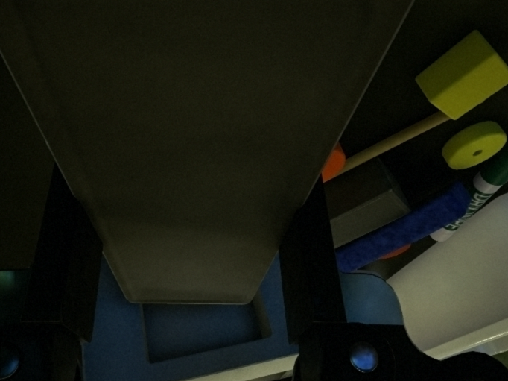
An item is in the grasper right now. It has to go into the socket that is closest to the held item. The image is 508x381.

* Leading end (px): (190, 269)
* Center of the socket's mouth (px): (204, 311)
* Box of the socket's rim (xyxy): [137, 265, 273, 364]
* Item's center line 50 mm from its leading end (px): (192, 209)
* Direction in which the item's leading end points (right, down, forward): [-0.10, 0.45, 0.89]
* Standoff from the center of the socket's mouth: 9.8 mm
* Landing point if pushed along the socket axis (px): (190, 278)
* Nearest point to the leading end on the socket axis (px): (205, 303)

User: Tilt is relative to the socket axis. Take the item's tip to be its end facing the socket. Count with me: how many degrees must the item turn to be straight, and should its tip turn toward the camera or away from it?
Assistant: 4 degrees, toward the camera.

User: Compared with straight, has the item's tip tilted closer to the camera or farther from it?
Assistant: Farther from the camera.

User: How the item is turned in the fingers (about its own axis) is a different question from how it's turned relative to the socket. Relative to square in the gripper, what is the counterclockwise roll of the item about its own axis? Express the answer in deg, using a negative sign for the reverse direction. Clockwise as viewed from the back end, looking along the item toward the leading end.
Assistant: -1

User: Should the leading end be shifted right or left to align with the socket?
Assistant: Right

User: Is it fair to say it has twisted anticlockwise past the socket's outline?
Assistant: No

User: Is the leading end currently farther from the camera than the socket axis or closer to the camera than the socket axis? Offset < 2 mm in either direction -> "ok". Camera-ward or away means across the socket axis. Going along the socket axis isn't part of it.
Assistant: Farther

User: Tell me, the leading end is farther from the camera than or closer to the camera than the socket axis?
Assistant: Farther
